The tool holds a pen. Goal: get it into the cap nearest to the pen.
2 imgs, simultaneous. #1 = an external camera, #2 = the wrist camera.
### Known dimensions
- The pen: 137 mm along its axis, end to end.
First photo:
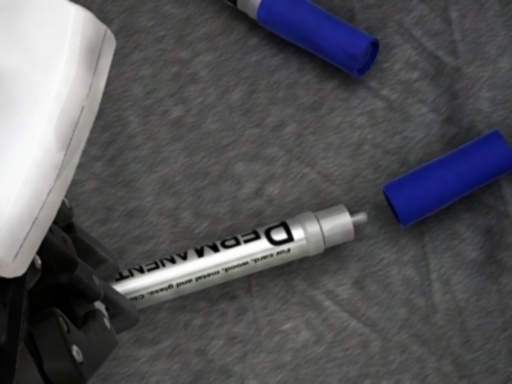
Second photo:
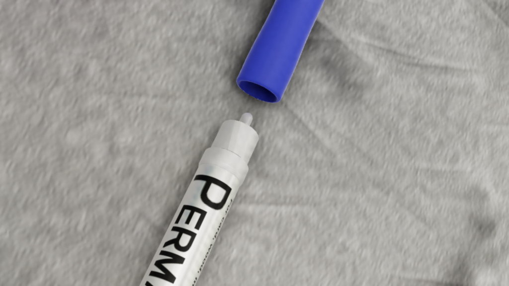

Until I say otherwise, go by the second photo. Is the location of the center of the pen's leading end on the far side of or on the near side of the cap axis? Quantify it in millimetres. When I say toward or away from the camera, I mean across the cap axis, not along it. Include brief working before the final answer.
The second photo: leading end at (249, 113), cap at (257, 91)
The first photo: leading end at (367, 215), cap at (391, 207)
Let g be the gap along the axis, d the offset away from the second photo's camera, and s the offset to the right in the second photo
s ≈ 0.5 mm
In the second photo it looks 7.8 mm out along the axis: 0.95 g + 0.32 d = 7.8
In the first photo it looks -1.3 mm across the axis (down is positive): 0.61 d + 0.79 s = -1.3
Solving: g = 9.1 mm, d = -2.8 mm
=> 2.8 mm to the near side

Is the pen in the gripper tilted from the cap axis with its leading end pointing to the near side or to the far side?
Far side
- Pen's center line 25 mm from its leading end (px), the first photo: (301, 236)
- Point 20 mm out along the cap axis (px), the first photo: (341, 233)
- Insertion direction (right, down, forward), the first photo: [0.89, -0.46, 0.03]
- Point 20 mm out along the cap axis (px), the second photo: (233, 143)
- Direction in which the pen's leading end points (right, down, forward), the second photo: [0.36, -0.80, 0.48]
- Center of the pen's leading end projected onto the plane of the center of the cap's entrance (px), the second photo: (260, 89)
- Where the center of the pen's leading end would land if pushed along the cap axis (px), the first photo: (390, 203)
